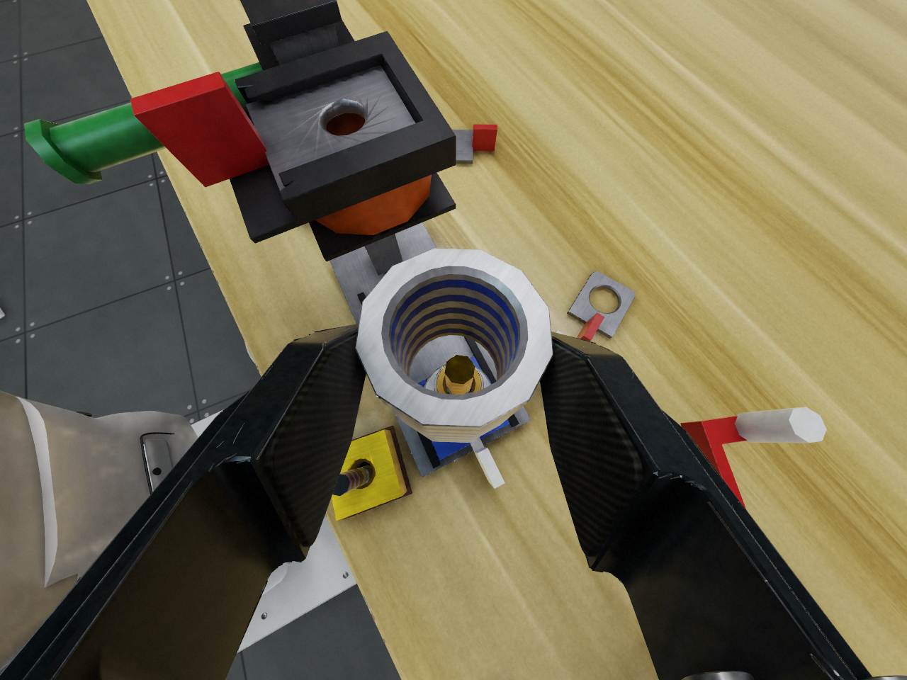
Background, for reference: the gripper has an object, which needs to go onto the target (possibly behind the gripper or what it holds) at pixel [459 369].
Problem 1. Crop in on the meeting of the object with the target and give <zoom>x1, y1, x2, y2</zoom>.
<zoom>360, 270, 540, 450</zoom>
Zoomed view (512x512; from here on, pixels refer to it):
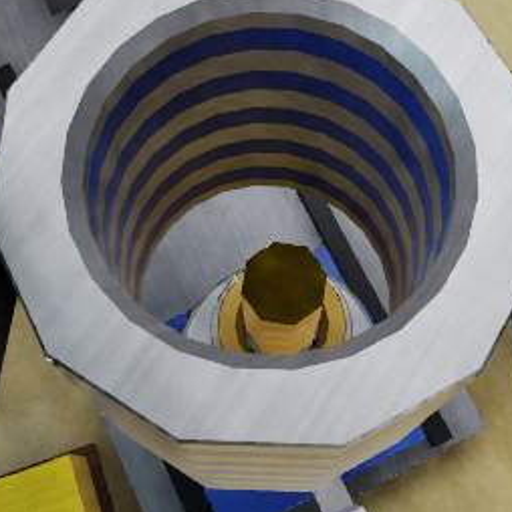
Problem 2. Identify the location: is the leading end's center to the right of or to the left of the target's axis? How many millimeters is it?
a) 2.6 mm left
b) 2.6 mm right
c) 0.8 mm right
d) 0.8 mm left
a
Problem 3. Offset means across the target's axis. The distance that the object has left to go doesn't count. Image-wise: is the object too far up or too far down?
Too far down
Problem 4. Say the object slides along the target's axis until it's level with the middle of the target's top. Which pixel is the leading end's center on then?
(265, 312)
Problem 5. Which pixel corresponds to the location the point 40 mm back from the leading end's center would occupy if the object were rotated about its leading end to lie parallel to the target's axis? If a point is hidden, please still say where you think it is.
(262, 215)
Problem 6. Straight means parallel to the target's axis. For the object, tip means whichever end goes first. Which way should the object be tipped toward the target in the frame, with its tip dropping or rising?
rising
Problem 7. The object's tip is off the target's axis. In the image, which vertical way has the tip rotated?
Down
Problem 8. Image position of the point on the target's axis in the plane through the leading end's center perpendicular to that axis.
(285, 273)
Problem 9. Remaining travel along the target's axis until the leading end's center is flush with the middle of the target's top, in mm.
Can't tell exactly when looking along the axis: probably 1 to 15 mm. A side view would settle it.
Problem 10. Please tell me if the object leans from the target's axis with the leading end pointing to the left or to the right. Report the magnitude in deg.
Left, 1°
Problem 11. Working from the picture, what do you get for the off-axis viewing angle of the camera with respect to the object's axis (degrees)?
15°
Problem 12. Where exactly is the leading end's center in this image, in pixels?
(264, 303)
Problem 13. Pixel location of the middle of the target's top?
(284, 283)
